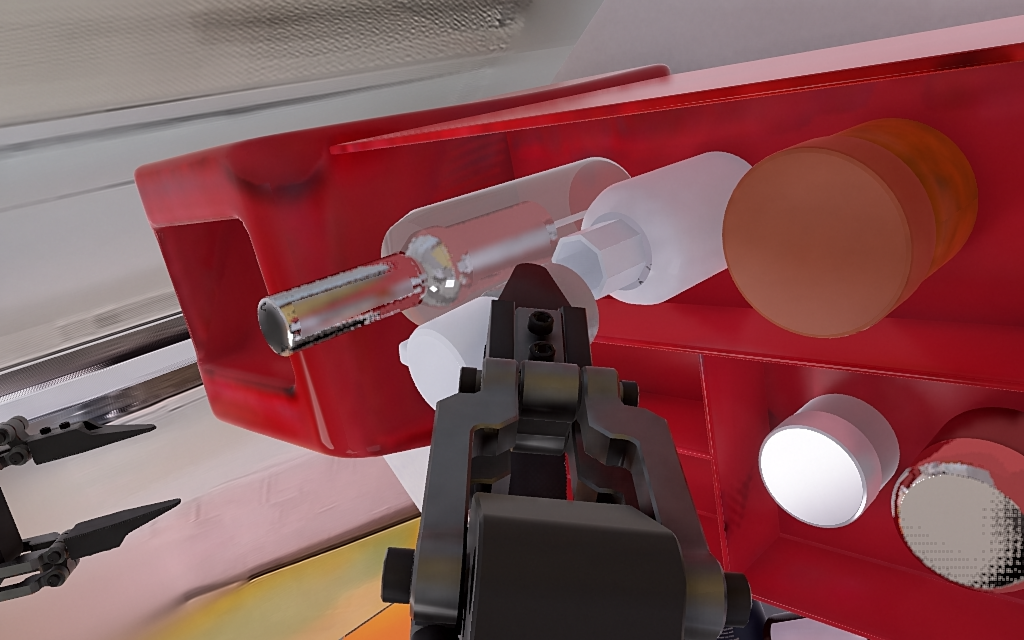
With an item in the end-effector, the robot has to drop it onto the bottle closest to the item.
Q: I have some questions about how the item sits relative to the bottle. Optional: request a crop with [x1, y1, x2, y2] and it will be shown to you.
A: [380, 140, 720, 480]
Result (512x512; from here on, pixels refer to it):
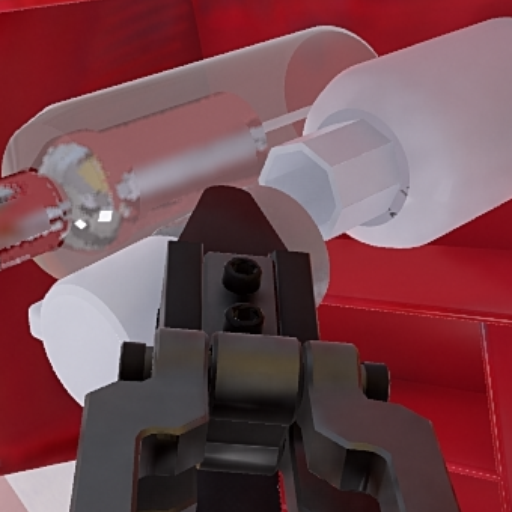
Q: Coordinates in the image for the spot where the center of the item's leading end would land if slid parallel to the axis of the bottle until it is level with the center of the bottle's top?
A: (331, 224)
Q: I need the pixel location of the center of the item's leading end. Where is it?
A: (276, 250)
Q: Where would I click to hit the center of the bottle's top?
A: (299, 193)
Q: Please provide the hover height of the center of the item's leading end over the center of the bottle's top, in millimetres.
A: 16 mm
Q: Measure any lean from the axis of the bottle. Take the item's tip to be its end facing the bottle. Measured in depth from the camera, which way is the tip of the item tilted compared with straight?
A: Toward the camera
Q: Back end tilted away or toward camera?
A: away
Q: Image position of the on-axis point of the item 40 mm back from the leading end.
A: (109, 341)
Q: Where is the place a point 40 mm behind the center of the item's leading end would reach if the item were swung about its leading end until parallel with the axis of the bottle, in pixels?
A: (108, 329)
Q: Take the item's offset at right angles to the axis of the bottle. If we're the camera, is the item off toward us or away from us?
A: toward us
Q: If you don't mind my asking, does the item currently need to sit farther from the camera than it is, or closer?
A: farther
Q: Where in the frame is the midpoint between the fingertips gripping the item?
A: (218, 247)
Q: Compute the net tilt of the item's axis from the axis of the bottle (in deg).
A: 3°
